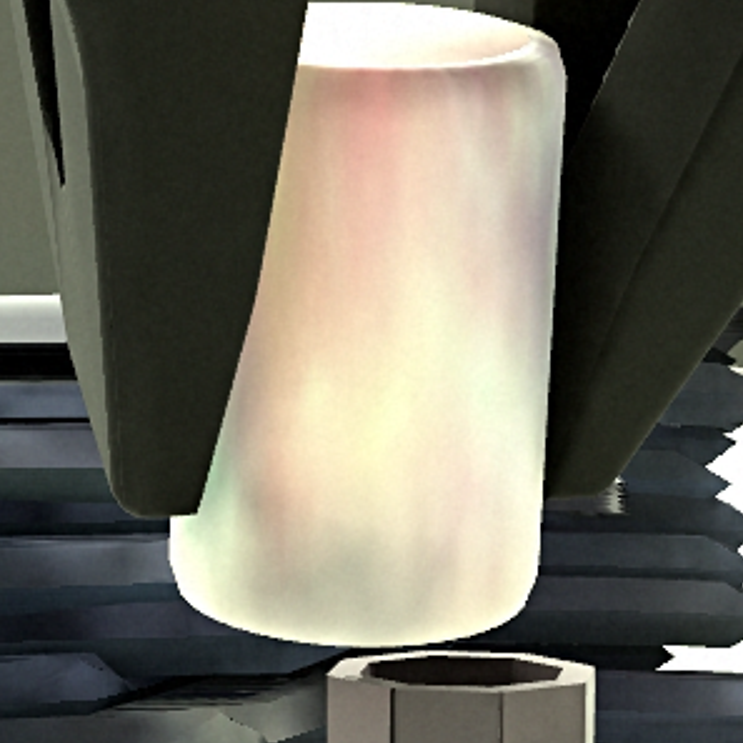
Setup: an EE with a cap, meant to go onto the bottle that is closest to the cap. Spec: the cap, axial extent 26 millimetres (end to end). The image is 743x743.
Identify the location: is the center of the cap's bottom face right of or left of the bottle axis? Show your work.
Lower end at (351, 591), bottle at (462, 670)
Gap along the axis ≈ 4.1 mm
Pushed straight on, it lands at (351, 678)
Its miss has a component of 111.1 px left
Scale that way ≈ 21.71 px/mm
Offset = 111.1 / 21.71 = 5.1 mm
Final answer: left
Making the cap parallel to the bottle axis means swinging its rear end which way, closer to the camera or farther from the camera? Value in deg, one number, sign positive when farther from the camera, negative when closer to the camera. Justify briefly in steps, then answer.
If it were straight, the cap would be seen about 82° from end-on
It's seen about 70° from end-on
Its rear end leans 82 - 70 = 12° closer to the camera, so its lower end points farther from the camera
Final answer: +12
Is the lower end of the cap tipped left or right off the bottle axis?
left
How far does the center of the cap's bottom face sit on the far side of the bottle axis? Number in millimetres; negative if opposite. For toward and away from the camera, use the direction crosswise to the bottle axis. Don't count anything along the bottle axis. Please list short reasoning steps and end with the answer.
Lower end at (351, 591), bottle at (462, 670)
Gap along the axis ≈ 4.1 mm
Pushed straight on, it lands at (351, 678)
Its miss has a component of 9.3 px closer to the camera
Scale that way ≈ 3.32 px/mm
Offset = 9.3 / 3.32 = 2.8 mm
Final answer: -2.8
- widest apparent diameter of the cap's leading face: 366 px
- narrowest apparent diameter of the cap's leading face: 123 px
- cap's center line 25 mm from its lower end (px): (373, 54)
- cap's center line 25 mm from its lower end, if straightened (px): (354, 42)
